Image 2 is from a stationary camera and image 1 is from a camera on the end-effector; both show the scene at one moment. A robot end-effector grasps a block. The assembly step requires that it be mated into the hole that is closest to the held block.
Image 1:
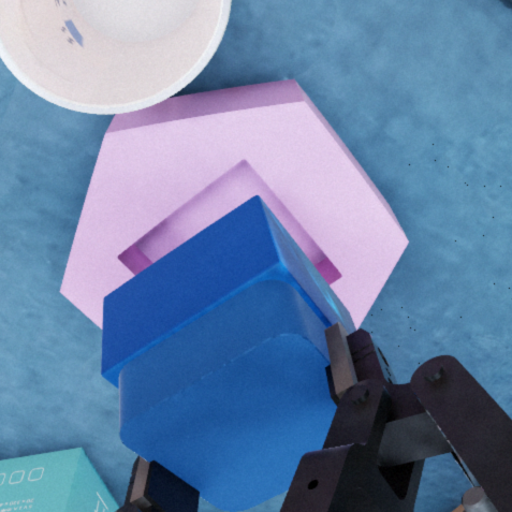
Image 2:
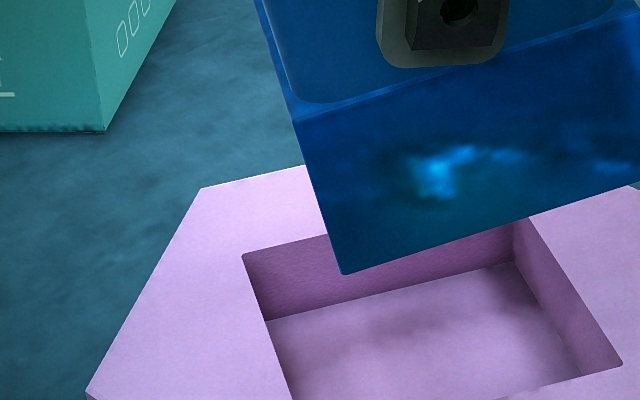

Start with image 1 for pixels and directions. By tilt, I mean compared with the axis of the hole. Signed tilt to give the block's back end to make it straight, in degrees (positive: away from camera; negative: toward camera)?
-6°
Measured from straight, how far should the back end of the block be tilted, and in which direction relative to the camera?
6°, toward the camera
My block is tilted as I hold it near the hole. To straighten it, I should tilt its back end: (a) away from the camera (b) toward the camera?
b
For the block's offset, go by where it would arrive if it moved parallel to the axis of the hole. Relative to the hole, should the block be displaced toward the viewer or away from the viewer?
Away from the viewer
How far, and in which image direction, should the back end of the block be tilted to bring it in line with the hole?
6° to the left
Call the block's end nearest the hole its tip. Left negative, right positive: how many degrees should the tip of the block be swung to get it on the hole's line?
6°
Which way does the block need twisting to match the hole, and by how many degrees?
Counterclockwise, 4°
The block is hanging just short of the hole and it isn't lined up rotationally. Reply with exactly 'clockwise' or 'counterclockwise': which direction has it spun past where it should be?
clockwise
